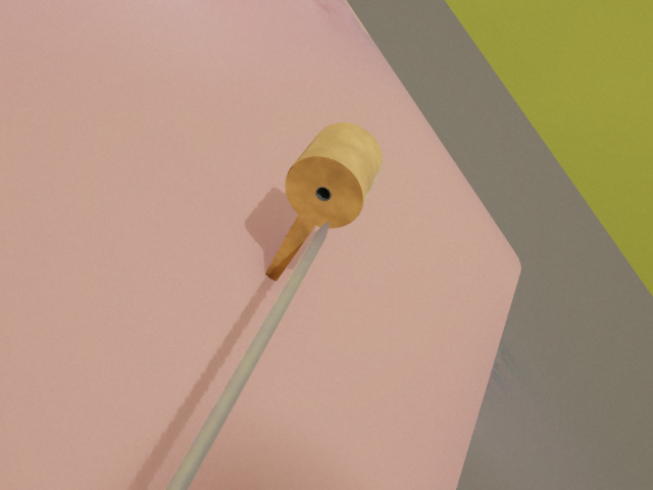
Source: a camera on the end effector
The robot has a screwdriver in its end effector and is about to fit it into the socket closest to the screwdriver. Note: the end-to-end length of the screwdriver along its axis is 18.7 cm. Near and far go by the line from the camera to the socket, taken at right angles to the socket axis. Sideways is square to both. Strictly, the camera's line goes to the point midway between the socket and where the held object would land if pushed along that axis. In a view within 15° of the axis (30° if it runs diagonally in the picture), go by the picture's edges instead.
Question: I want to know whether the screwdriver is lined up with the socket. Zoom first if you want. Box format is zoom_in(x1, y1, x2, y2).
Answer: zoom_in(270, 140, 390, 260)
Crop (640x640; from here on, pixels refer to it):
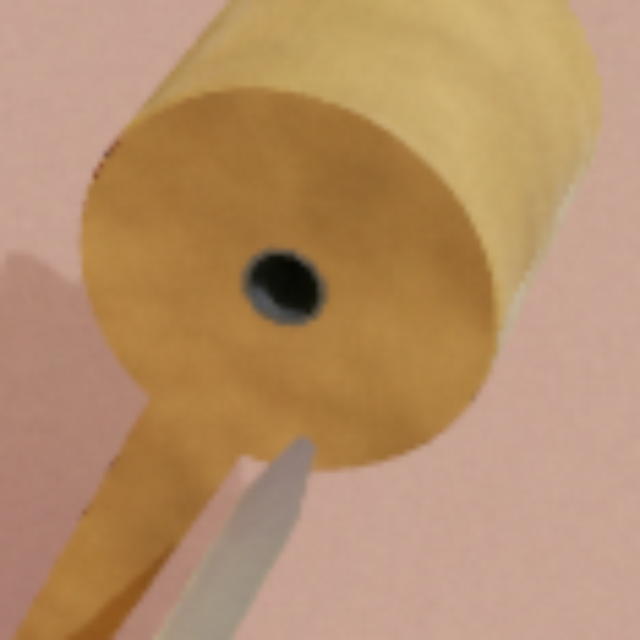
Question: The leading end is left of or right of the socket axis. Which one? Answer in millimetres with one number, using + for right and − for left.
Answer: +6.6
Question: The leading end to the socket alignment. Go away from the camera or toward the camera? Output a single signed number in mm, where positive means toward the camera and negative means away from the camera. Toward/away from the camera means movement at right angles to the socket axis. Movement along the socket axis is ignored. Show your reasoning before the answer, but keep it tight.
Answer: Leading end at (304, 446), socket at (284, 287)
Gap along the axis ≈ 2.8 mm
Pushed straight in, it lands at (316, 425)
Its miss has a component of 101.0 px away from the camera
Scale that way ≈ 12.17 px/mm
Offset = 101.0 / 12.17 = 8.3 mm
Final answer: +8.3
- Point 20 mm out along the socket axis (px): (181, 446)
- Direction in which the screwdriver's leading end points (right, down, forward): [0.29, -0.55, 0.78]
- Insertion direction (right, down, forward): [0.30, -0.56, 0.77]
